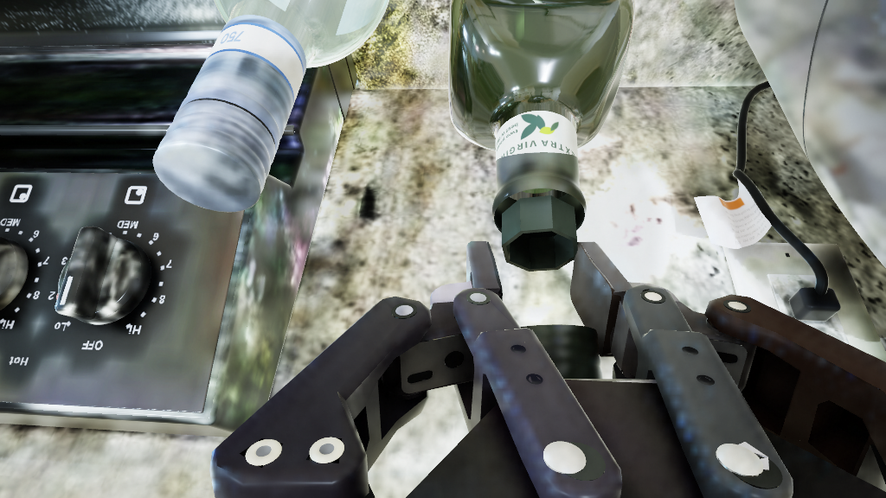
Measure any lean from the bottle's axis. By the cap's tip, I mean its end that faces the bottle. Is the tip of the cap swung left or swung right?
It's swung left.
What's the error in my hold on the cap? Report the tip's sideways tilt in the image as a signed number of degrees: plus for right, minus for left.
-2°
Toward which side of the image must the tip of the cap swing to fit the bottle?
Right
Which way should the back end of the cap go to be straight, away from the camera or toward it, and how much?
Toward the camera, 15 degrees.
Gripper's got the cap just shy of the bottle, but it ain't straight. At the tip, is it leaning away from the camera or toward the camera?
Toward
